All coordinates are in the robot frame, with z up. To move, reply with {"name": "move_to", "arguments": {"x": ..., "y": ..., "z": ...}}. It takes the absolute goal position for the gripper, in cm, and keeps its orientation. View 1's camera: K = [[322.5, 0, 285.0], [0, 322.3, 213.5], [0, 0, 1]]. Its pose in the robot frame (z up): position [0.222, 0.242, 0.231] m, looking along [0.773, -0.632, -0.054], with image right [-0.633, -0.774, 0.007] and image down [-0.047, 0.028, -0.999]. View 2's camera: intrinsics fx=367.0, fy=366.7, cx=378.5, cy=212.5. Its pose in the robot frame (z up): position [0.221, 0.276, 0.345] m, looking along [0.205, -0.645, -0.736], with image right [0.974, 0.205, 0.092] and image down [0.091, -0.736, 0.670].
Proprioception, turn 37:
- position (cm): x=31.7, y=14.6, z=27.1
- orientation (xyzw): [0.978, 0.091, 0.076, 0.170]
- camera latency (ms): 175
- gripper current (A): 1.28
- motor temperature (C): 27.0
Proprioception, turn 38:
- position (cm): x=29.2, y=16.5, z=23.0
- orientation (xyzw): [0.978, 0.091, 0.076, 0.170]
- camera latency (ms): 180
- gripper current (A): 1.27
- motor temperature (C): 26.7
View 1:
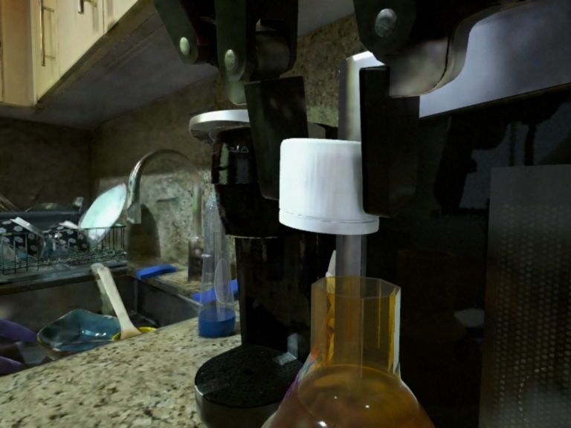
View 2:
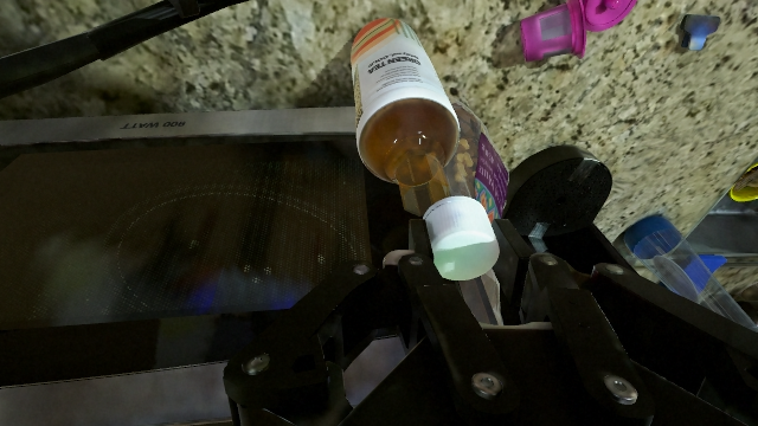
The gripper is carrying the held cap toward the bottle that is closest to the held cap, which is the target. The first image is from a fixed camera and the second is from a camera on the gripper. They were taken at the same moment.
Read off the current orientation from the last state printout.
[0.978, 0.091, 0.076, 0.170]
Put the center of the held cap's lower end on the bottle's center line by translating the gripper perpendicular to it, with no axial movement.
{"name": "move_to", "arguments": {"x": 28.2, "y": 16.4, "z": 23.0}}
